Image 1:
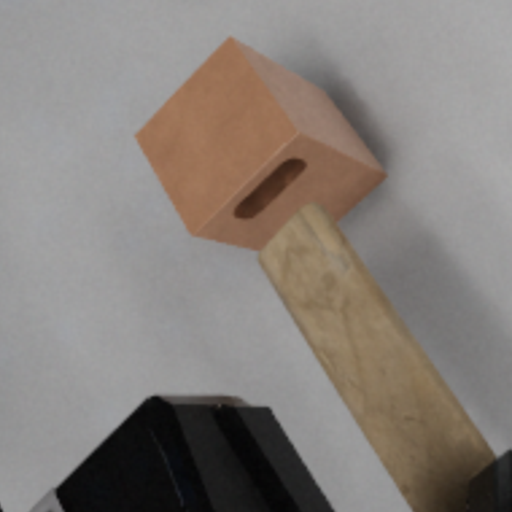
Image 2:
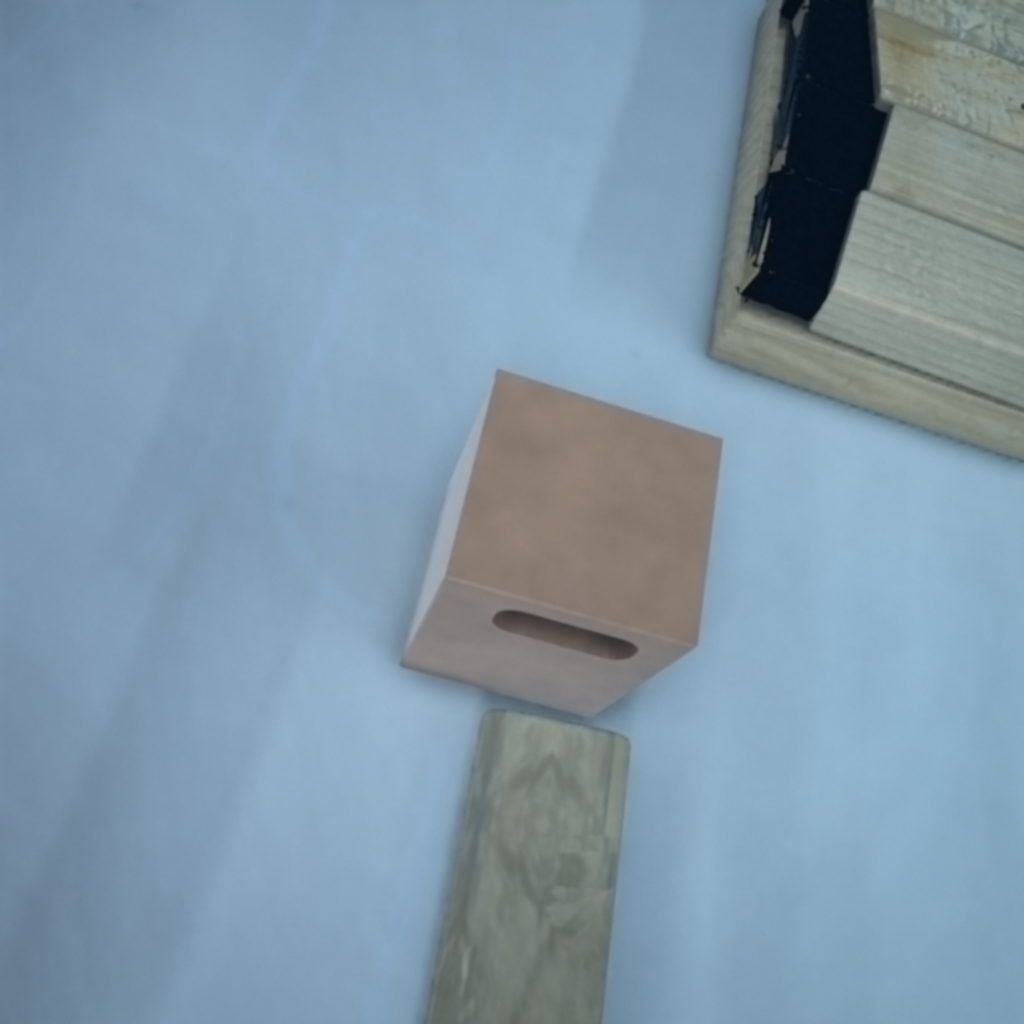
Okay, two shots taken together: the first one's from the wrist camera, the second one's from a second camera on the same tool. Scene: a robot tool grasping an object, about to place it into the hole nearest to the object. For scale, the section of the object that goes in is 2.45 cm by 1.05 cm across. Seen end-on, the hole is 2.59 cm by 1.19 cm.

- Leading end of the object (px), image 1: [289, 232]
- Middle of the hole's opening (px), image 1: [269, 189]
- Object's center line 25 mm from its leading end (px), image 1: [334, 301]
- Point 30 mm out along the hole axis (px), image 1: [322, 269]
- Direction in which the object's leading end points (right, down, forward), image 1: [-0.51, -0.73, 0.45]
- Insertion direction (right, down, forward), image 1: [-0.54, -0.75, 0.38]
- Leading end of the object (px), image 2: [556, 727]
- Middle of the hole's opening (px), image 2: [564, 635]
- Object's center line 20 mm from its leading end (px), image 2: [537, 854]
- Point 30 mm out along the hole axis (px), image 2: [532, 808]
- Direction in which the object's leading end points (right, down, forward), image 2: [0.17, -0.85, 0.50]
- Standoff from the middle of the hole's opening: 17.6 mm
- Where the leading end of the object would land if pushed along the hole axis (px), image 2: [574, 626]
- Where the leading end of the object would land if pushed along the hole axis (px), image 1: [259, 185]

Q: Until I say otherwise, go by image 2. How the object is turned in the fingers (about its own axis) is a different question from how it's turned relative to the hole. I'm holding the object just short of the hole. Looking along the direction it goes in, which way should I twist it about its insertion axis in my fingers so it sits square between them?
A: Clockwise

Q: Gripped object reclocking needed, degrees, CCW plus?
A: -6°

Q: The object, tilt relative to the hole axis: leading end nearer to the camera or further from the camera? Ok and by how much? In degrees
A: 4° further

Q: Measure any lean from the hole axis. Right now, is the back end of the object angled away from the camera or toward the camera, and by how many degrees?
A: Toward the camera, 4 degrees

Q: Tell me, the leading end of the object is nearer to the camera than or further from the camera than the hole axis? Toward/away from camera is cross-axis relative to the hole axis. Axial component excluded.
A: Nearer

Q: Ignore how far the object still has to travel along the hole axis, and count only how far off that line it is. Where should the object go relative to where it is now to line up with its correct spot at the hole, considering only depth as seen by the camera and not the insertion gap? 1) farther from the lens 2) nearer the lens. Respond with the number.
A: 1

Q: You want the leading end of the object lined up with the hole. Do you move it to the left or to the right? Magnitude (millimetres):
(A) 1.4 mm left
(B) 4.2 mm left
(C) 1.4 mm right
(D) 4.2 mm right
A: A

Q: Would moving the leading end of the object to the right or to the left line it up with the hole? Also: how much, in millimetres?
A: 1.4 mm left

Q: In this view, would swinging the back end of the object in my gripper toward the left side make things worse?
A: No

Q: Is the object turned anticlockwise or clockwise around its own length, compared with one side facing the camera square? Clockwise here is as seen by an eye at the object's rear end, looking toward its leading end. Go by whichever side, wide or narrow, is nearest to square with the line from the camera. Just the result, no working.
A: Clockwise

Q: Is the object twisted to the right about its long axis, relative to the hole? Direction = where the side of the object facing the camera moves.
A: No

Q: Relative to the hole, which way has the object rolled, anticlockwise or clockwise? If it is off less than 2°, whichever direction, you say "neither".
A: Anticlockwise
